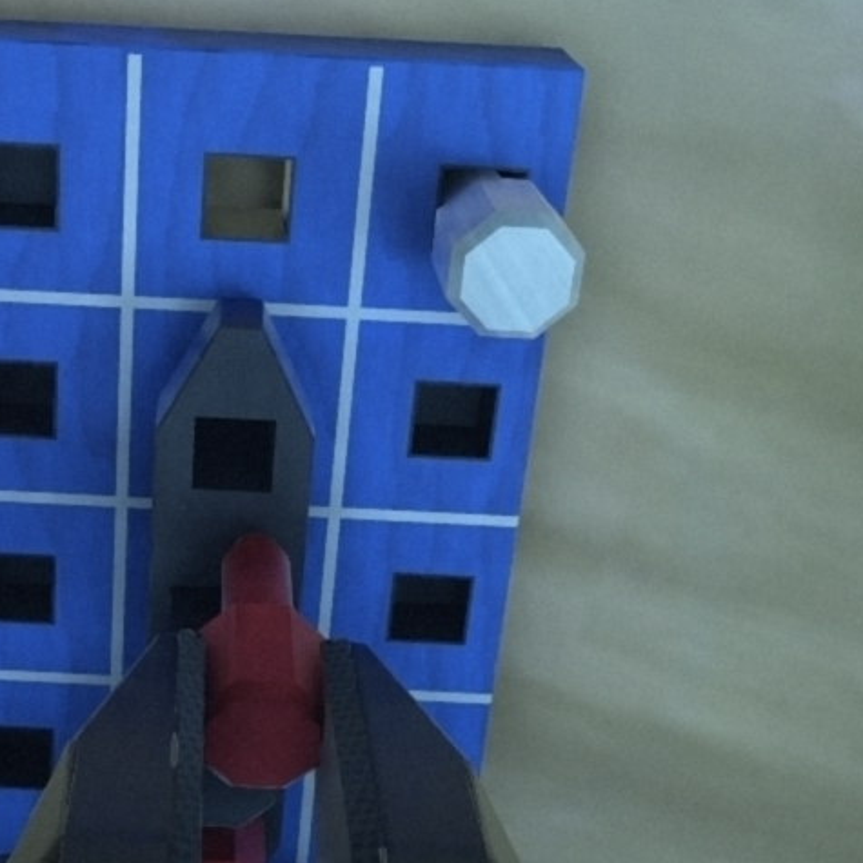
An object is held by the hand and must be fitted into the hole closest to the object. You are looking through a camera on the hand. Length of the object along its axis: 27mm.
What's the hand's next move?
Tilt the object's back end 4 degrees closer to the camera, pivoting on its leading end. Shift the object 2 mm left and 9 mm closer to the camera. Then push it straight in.
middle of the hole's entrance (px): (233, 455)
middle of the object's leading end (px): (255, 549)
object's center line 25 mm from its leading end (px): (261, 726)
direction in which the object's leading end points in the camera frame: [0.01, -0.46, 0.89]
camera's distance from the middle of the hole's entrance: 14.0 cm
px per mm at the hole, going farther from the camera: 9.5
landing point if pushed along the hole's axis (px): (254, 541)
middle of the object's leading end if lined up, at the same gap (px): (233, 462)
